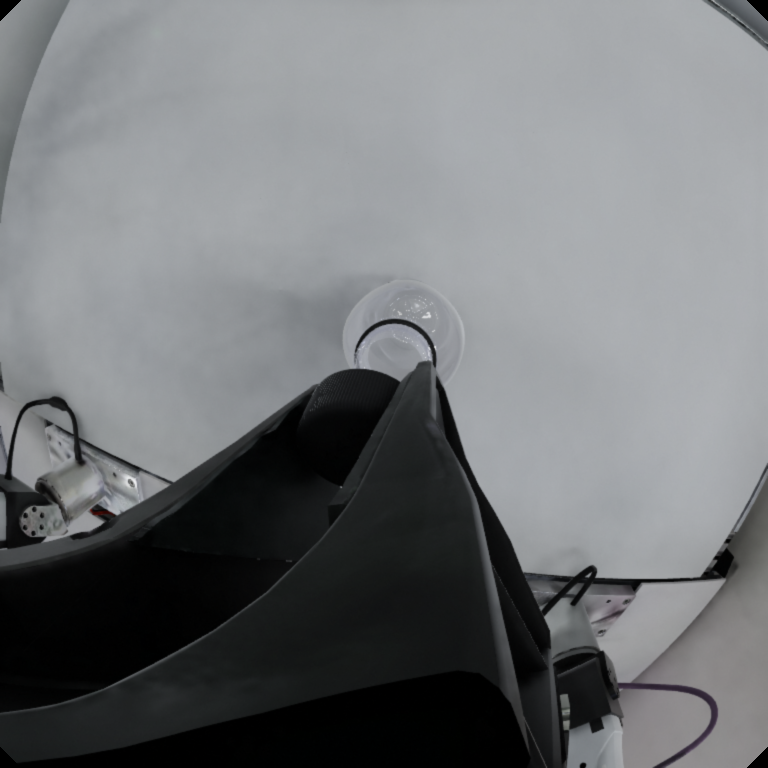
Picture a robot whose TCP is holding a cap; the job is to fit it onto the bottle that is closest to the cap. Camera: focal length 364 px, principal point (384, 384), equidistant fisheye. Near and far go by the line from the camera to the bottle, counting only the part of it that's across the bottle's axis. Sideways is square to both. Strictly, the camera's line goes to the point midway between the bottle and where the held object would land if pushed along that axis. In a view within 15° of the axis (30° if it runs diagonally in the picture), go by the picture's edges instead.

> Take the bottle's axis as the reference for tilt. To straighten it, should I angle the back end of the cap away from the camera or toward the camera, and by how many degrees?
Toward the camera, 19 degrees
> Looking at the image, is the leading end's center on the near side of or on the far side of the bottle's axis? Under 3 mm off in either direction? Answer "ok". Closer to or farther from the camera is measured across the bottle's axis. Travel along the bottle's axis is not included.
Far side
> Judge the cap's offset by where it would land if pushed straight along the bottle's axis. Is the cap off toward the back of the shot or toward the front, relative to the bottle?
Toward the back
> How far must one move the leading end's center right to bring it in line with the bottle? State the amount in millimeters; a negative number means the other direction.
2
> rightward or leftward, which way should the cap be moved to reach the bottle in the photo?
rightward
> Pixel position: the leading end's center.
(365, 416)
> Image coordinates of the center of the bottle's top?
(391, 369)
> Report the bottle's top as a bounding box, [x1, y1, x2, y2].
[354, 333, 428, 404]
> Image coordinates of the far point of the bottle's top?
(378, 402)
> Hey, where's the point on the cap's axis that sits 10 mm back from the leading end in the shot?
(358, 442)
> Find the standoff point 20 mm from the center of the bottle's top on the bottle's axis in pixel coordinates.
(384, 387)
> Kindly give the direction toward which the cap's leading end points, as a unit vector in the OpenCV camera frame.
[0.15, -0.58, 0.80]
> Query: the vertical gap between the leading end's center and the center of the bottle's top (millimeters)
30 mm
